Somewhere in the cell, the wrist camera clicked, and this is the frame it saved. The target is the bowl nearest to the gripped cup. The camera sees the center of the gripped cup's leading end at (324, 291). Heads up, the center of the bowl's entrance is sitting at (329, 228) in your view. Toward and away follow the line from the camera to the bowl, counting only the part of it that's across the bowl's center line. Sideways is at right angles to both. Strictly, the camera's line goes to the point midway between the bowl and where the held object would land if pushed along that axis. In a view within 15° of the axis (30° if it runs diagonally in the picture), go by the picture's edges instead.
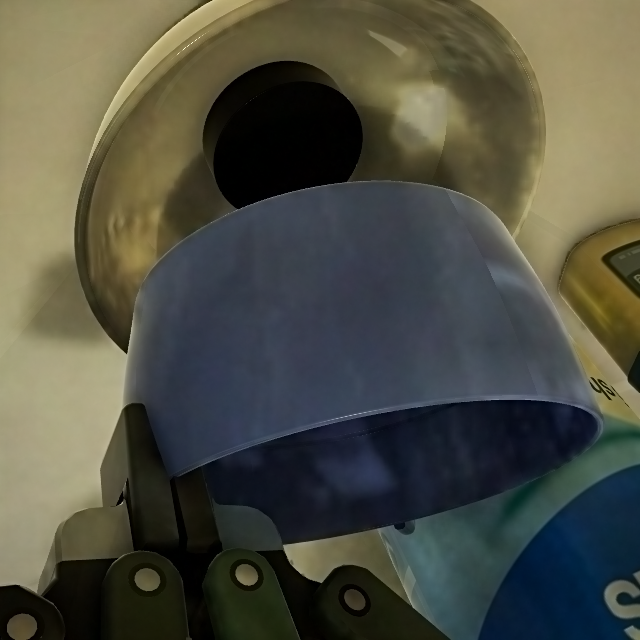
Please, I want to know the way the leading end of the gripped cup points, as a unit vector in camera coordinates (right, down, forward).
[-0.19, -0.88, 0.44]
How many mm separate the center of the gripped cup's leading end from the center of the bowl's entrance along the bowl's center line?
28 mm
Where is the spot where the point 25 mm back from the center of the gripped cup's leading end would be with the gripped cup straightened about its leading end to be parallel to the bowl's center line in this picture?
(362, 361)
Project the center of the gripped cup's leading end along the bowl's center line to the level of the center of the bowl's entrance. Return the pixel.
(289, 226)
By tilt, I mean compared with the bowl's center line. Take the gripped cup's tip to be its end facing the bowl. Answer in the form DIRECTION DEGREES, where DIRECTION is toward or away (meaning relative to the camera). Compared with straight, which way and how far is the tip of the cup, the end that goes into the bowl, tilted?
toward 13
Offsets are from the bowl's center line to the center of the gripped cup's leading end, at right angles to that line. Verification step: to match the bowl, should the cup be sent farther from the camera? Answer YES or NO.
YES
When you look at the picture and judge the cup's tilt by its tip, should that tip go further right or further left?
The tip should go further left.
